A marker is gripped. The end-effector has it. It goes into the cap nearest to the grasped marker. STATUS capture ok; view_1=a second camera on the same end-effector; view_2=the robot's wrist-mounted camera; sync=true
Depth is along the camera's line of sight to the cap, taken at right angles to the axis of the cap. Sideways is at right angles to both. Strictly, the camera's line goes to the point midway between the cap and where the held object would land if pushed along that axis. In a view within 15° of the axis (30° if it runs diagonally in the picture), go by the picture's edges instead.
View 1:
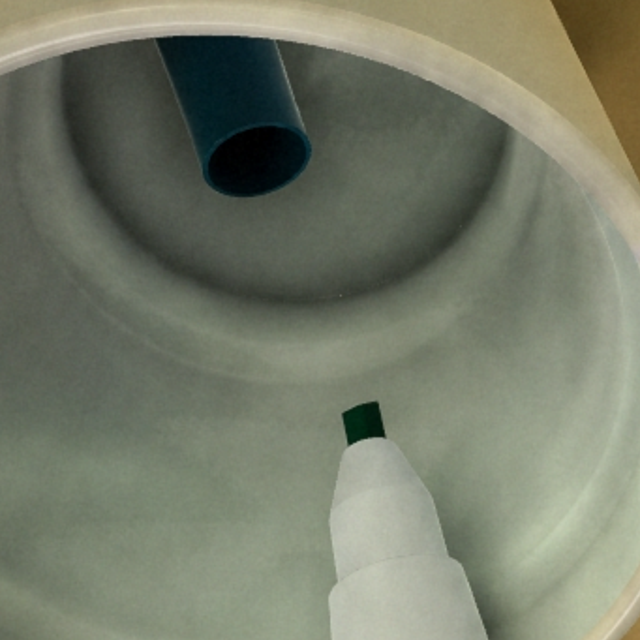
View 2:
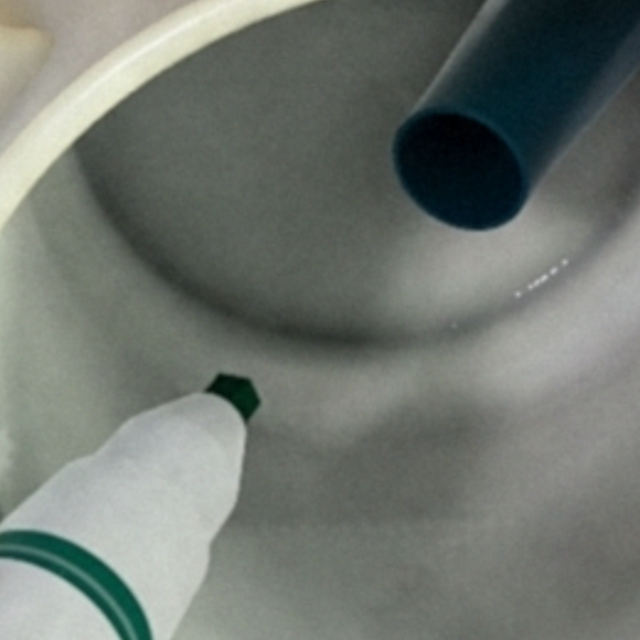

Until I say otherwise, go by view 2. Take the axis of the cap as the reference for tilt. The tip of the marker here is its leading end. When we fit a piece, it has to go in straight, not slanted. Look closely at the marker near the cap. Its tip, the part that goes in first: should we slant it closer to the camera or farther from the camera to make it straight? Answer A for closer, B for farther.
A
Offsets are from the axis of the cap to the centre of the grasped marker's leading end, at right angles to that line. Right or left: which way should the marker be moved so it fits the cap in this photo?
right
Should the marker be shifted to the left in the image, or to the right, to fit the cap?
It should be shifted to the right.
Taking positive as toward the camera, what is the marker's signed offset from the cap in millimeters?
-5.6 mm
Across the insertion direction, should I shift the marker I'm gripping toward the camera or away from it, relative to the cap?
I should shift it toward the camera.
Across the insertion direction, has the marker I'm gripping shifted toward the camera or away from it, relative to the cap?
It has shifted away from the camera.
